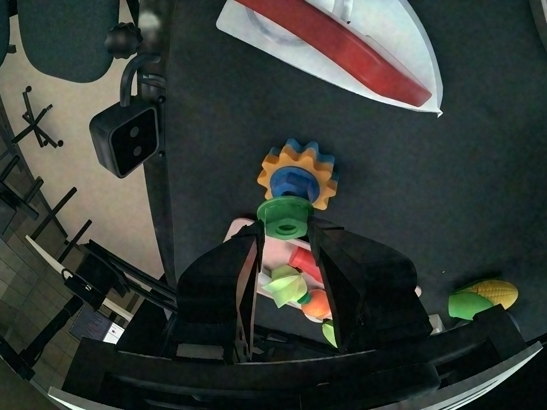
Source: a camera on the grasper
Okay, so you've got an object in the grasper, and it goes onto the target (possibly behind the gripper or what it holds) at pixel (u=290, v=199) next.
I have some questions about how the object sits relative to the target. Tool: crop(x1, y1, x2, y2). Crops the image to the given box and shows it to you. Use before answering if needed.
crop(240, 170, 340, 270)
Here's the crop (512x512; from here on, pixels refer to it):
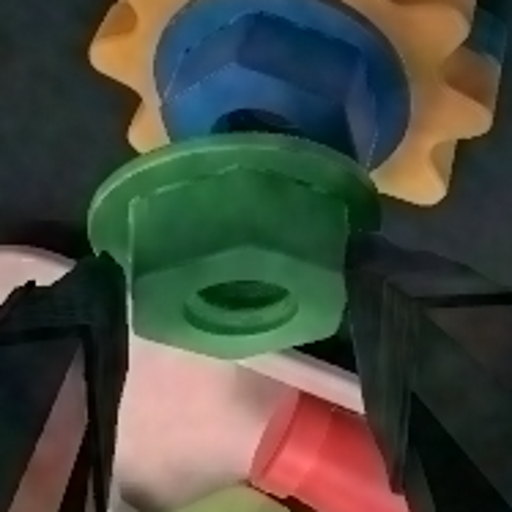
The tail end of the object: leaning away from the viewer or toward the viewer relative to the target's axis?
away
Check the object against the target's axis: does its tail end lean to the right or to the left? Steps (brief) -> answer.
Leading end at (234, 216)
10 mm back along its center line: (239, 290)
If it were straight, that would be at (211, 279)
The difference has a component of 29.9 px to the right
At about 8.89 px/mm, that's 29.9 / 8.89 = 3.4 mm
Its tail end leans asin(3.4 / 10) = 20° that way, so its leading end points to the left
So: right
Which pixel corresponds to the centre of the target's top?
(260, 149)
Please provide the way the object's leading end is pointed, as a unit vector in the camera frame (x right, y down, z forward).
[-0.02, -0.82, 0.56]
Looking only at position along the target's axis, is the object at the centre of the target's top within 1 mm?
no
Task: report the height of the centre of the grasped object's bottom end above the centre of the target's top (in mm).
12.1
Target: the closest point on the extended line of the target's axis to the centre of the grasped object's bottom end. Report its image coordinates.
(234, 218)
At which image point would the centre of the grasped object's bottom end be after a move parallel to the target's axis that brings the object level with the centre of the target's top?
(260, 147)
